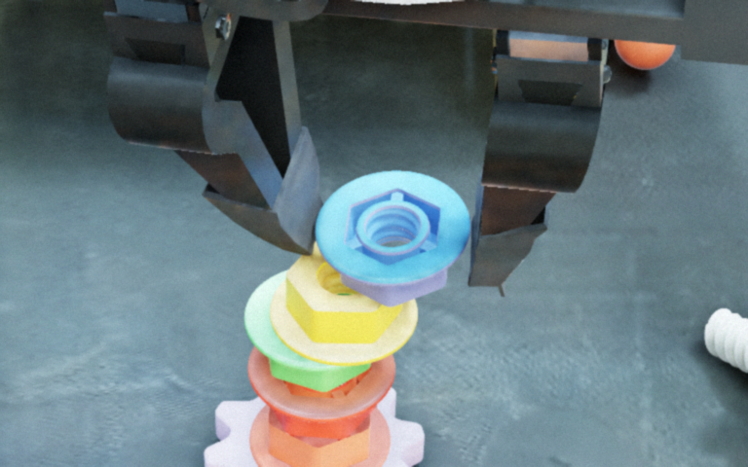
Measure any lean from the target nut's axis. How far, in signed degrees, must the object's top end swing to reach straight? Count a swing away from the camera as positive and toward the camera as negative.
+5°
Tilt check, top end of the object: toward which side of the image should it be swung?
Right
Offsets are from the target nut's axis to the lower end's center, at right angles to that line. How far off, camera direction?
1.4 mm too far from the camera.
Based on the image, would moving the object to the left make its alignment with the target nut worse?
No
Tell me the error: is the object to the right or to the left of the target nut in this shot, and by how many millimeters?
To the right, 11.4 millimeters
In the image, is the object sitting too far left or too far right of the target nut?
Right
